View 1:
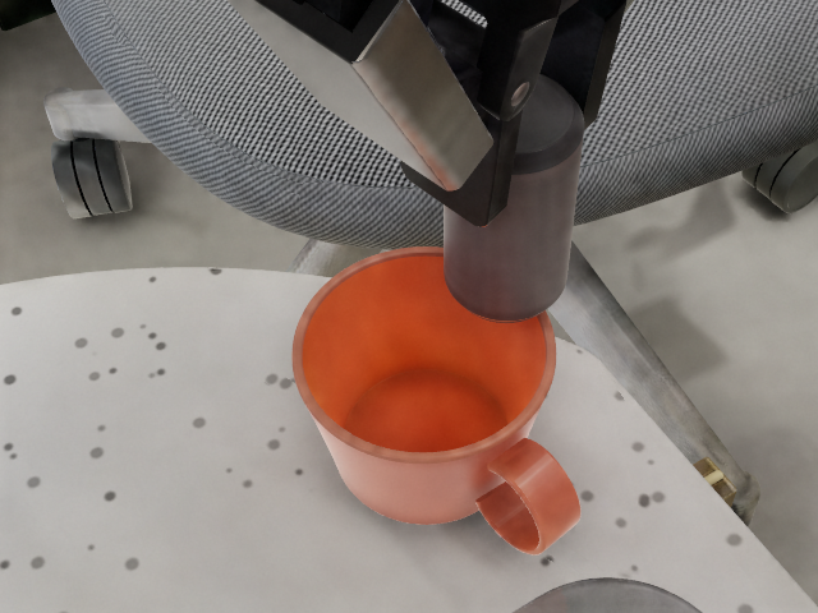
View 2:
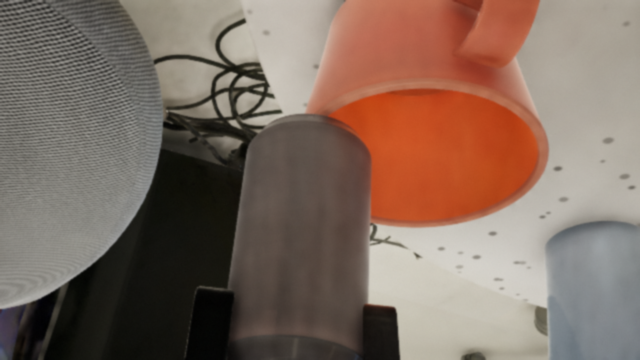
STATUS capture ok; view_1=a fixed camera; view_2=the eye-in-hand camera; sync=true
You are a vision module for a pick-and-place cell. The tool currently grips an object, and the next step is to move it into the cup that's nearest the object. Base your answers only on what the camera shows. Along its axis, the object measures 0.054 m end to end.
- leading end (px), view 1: (504, 281)
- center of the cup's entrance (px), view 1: (423, 346)
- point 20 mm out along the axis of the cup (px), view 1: (421, 290)
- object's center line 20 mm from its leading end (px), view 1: (508, 223)
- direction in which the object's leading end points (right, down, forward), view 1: [0.02, 0.61, 0.79]
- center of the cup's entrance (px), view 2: (418, 166)
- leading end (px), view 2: (310, 146)
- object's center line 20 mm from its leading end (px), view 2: (304, 223)
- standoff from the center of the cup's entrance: 0.1 mm
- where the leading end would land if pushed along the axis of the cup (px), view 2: (310, 145)
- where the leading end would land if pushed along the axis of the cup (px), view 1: (504, 282)
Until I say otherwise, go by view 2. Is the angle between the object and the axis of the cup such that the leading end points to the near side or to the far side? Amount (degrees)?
0°
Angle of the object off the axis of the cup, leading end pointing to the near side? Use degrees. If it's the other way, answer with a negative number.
0
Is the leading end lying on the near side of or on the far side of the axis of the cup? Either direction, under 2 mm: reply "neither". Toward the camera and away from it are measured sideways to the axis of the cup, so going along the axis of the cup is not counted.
near side
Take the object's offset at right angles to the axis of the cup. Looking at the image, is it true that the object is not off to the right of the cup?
Yes
